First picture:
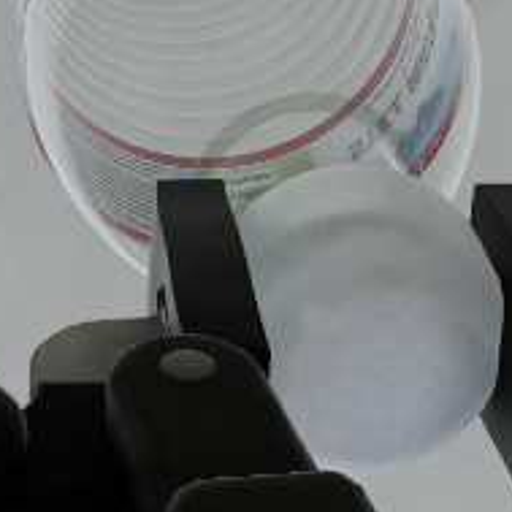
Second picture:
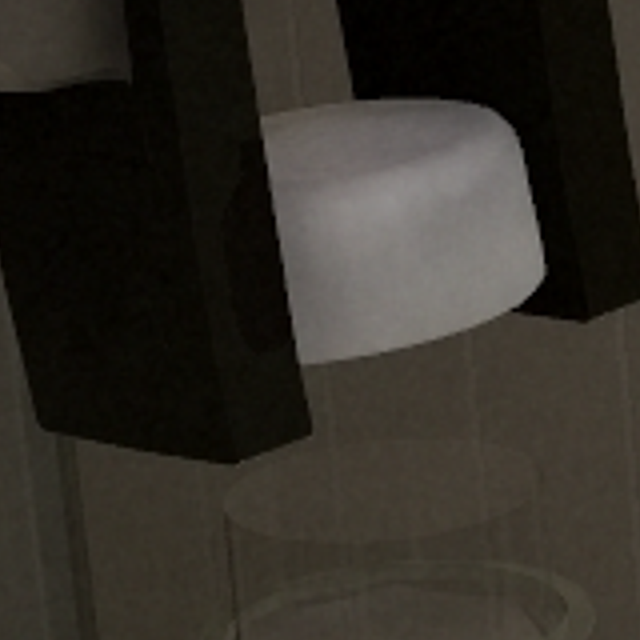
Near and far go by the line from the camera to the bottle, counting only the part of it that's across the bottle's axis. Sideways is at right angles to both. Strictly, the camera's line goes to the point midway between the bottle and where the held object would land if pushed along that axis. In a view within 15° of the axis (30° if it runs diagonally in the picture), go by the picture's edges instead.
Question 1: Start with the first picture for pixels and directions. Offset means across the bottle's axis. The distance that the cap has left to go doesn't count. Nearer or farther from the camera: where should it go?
farther

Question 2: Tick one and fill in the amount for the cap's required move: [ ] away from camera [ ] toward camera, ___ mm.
Away from camera, 1.9 mm

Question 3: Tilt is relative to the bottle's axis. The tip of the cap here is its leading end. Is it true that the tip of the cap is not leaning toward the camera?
Yes

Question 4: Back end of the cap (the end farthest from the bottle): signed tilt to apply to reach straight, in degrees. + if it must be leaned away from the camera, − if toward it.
5°
